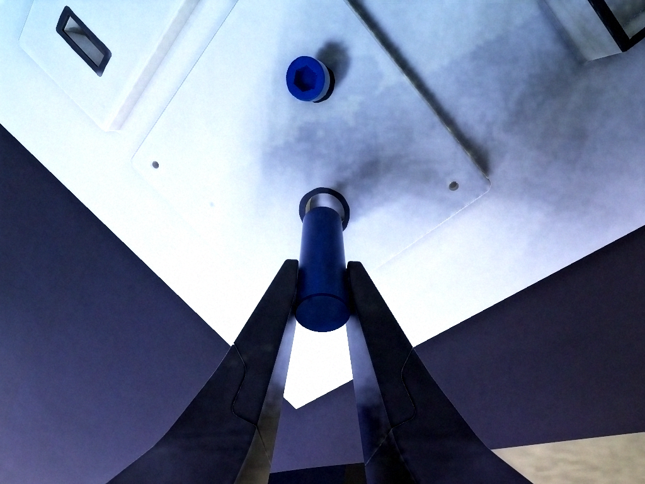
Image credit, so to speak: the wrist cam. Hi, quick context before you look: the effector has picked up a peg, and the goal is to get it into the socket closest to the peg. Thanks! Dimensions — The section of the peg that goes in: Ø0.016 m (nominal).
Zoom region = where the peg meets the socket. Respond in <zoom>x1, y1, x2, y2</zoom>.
<zoom>200, 160, 410, 370</zoom>
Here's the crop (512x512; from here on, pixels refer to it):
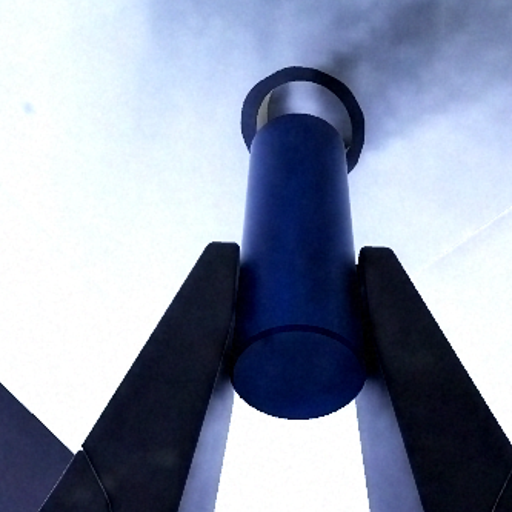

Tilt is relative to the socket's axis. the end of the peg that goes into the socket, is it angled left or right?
left

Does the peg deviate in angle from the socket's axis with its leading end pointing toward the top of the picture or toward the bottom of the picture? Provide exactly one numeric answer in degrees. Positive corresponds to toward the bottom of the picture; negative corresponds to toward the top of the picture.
-12

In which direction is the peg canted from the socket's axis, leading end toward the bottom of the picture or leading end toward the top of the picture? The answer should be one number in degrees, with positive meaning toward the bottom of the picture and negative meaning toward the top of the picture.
-12

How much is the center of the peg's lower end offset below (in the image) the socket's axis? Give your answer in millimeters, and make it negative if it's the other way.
+2.6

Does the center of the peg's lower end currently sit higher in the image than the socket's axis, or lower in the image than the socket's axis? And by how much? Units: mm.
2.6 mm lower
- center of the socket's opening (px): [303, 129]
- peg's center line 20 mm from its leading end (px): [296, 225]
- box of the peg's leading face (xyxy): [250, 111, 345, 192]
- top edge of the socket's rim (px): [303, 80]
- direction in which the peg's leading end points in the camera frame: [0.01, -0.57, 0.82]
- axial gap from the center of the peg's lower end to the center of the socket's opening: 5.2 mm
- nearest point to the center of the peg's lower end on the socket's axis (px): [296, 138]
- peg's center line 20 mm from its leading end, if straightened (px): [266, 197]
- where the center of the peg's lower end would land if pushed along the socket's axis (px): [304, 144]
